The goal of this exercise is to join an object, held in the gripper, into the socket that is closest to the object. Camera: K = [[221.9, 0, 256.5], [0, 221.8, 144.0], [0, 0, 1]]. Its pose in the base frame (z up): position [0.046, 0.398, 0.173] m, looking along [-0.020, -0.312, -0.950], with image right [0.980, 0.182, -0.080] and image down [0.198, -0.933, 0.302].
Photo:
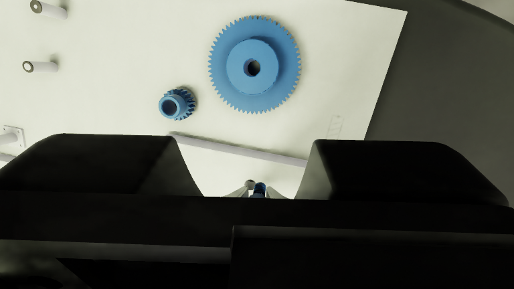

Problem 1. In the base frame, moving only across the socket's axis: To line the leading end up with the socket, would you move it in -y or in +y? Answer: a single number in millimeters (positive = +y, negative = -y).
-4.9

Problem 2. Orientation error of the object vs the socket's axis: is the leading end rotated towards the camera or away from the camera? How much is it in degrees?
0°

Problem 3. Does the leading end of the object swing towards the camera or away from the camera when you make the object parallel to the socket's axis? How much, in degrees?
0°

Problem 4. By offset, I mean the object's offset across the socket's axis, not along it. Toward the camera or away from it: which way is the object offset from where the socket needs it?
Toward

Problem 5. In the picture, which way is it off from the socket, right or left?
right

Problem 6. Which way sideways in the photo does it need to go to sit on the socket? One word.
left

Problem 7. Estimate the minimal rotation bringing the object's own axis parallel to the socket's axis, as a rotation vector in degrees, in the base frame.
[0, 1, 0]

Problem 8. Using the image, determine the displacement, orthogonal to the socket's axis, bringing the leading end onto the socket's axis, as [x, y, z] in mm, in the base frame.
[-7.5, -4.9, 0.0]

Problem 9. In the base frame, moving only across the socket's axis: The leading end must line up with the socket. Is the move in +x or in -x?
-x

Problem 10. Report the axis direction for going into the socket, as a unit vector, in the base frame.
[0.00, 0.00, -1.00]

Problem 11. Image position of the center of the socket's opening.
(250, 184)

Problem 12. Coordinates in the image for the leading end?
(260, 186)

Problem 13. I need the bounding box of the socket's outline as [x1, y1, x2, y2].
[244, 179, 256, 190]

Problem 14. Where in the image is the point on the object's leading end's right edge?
(265, 188)

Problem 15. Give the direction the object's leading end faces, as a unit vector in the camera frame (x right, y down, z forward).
[0.10, -0.29, 0.95]

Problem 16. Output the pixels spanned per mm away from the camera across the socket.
1.2

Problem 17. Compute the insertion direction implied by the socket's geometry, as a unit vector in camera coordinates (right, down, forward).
[0.08, -0.30, 0.95]

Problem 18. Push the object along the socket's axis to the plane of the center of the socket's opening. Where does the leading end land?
(261, 181)

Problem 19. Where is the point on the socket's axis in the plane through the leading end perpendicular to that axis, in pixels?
(248, 190)
